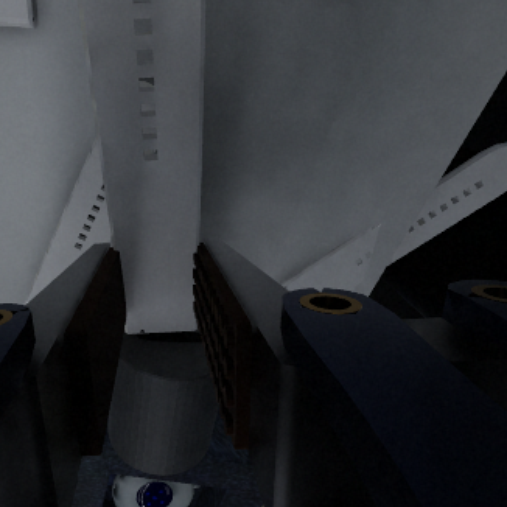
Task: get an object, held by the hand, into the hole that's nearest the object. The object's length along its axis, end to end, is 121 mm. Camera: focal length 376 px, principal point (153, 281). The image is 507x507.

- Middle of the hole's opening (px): (171, 336)
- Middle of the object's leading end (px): (161, 330)
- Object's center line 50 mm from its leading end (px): (152, 175)
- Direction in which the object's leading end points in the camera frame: [0.05, 0.76, 0.65]
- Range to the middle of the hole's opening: 11.8 cm
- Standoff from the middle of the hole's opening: 2.8 mm
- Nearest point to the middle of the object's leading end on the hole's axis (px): (172, 329)
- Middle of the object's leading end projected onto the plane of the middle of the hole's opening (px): (160, 337)
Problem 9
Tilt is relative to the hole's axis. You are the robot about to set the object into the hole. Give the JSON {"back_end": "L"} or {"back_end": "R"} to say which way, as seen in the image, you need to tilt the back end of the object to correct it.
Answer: {"back_end": "R"}
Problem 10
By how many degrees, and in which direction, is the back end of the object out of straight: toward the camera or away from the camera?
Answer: 12°, toward the camera
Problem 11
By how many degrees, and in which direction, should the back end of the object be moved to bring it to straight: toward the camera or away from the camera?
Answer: 12°, away from the camera
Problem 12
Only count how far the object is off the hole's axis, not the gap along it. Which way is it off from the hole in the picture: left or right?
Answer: Left
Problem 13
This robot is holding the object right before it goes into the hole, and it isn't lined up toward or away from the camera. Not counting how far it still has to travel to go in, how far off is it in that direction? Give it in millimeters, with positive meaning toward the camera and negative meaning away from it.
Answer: +1.3 mm
